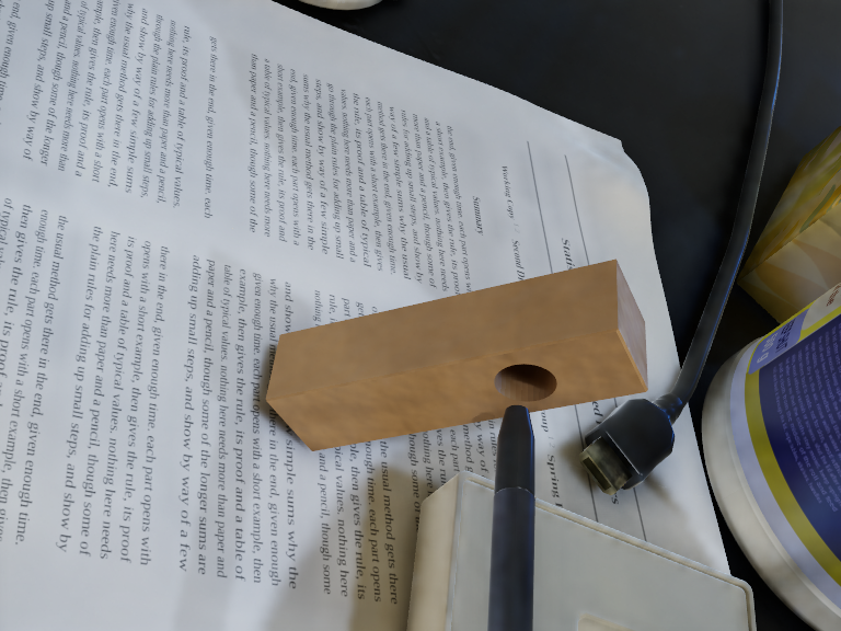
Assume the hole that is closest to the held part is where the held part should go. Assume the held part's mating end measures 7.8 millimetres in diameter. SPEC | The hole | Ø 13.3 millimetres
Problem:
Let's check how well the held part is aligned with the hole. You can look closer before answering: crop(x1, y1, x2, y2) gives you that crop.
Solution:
crop(410, 360, 600, 550)
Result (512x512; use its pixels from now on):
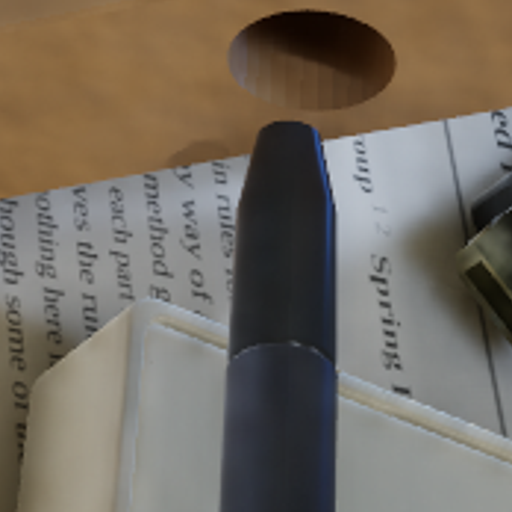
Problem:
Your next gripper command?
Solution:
It's lined up and straight, so push it straight in.
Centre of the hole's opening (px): [311, 61]
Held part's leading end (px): [289, 128]
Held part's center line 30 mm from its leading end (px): [278, 473]
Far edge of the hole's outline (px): [309, 111]
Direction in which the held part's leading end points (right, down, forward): [0.08, -0.77, 0.63]
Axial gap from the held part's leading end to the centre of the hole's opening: 5.5 mm
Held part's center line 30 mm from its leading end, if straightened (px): [273, 472]
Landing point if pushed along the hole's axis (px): [291, 71]
